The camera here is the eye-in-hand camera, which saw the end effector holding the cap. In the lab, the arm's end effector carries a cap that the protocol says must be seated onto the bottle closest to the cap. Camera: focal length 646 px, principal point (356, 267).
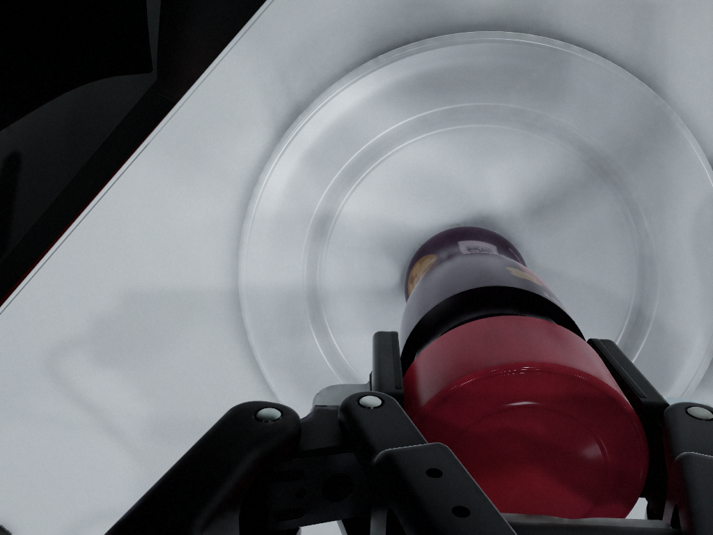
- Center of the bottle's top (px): (500, 397)
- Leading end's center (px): (503, 412)
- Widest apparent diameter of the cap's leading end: 220 px
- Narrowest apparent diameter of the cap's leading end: 182 px
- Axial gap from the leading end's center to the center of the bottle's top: 6 mm
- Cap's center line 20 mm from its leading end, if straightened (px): (516, 456)
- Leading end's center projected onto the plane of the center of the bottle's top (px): (499, 400)

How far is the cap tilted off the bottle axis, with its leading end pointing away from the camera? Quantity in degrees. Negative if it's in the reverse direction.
-9

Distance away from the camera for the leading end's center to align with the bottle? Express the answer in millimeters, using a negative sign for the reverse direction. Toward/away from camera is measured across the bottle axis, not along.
-1

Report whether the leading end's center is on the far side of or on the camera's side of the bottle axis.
Far side

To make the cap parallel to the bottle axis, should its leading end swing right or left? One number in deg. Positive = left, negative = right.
0
